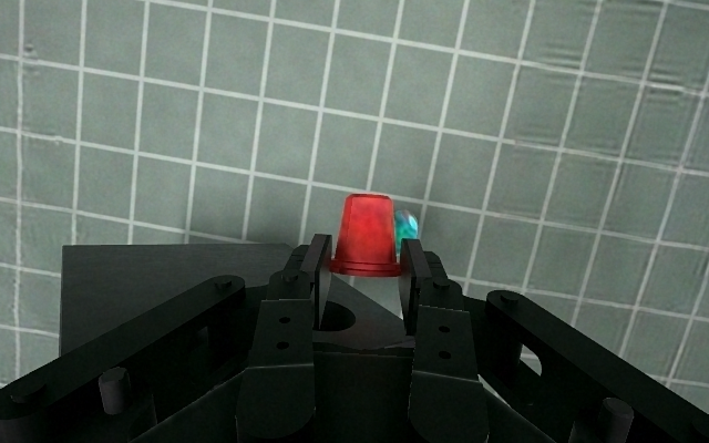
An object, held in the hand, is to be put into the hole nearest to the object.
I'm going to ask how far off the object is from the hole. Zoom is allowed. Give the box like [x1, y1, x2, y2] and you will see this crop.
[240, 140, 470, 370]
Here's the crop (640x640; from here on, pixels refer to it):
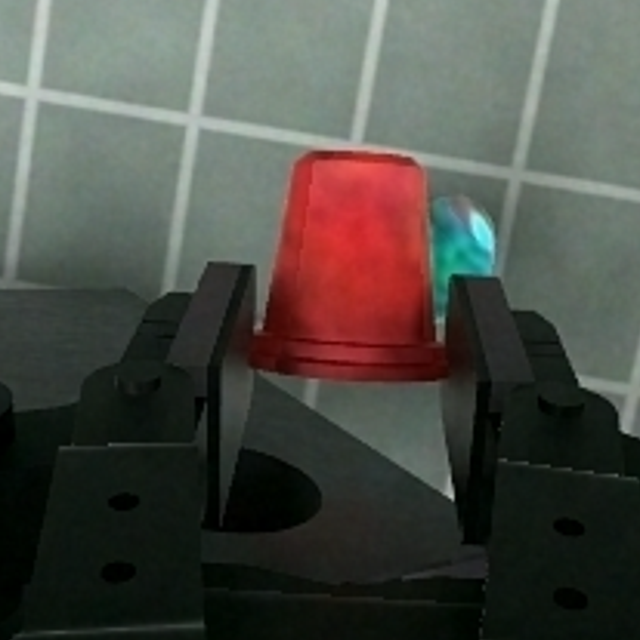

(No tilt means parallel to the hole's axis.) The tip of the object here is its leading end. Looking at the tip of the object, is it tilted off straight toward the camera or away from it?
Toward

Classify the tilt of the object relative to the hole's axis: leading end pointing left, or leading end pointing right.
right

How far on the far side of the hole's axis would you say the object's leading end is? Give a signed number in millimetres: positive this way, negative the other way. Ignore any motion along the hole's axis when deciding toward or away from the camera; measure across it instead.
-0.2

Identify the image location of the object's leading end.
[347, 368]

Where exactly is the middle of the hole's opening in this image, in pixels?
[221, 483]

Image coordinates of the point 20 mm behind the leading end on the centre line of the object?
[355, 233]

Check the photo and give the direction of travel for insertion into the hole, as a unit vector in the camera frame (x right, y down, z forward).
[-0.17, 0.97, 0.18]

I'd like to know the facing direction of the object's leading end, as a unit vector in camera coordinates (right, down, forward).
[-0.06, 1.00, -0.02]

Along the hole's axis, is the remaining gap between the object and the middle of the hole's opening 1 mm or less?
no

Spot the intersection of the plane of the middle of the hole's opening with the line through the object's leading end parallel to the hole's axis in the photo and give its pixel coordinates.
[322, 501]
